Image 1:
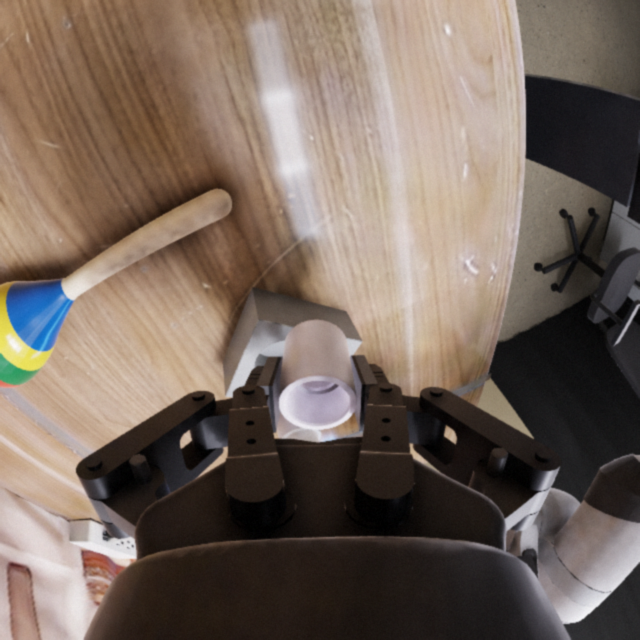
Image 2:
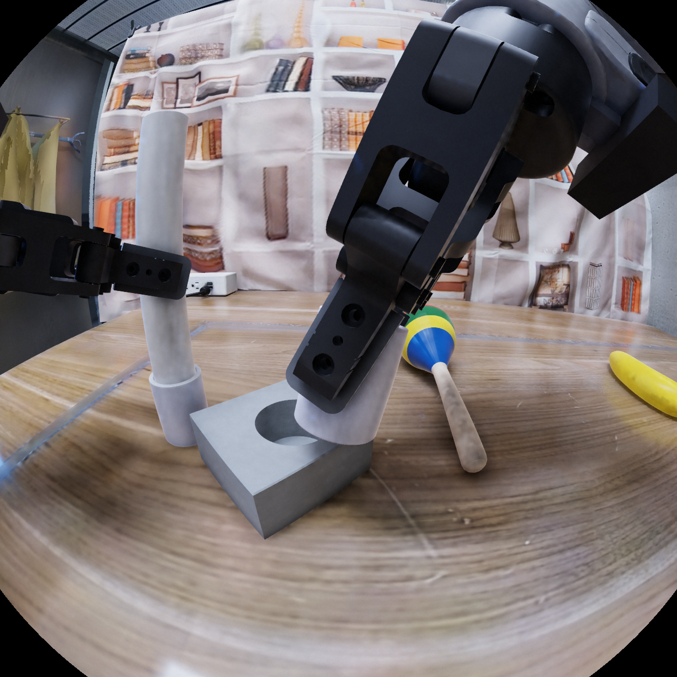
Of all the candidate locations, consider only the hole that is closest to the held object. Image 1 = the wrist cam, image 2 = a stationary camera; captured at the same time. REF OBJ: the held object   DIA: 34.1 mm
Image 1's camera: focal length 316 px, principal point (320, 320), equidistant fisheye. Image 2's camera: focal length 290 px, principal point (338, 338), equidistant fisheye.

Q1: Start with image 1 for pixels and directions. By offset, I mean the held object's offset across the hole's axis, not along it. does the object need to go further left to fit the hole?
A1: yes
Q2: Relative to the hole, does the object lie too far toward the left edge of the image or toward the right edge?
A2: It lies too far toward the right edge.
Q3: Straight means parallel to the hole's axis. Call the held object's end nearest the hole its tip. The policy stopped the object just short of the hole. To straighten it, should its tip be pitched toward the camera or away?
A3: Its tip should be pitched toward the camera.
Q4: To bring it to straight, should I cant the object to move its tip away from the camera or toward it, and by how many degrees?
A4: Tip toward the camera, 11°
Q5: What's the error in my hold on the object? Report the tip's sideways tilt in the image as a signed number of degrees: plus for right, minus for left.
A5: 12°
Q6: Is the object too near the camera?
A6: Yes
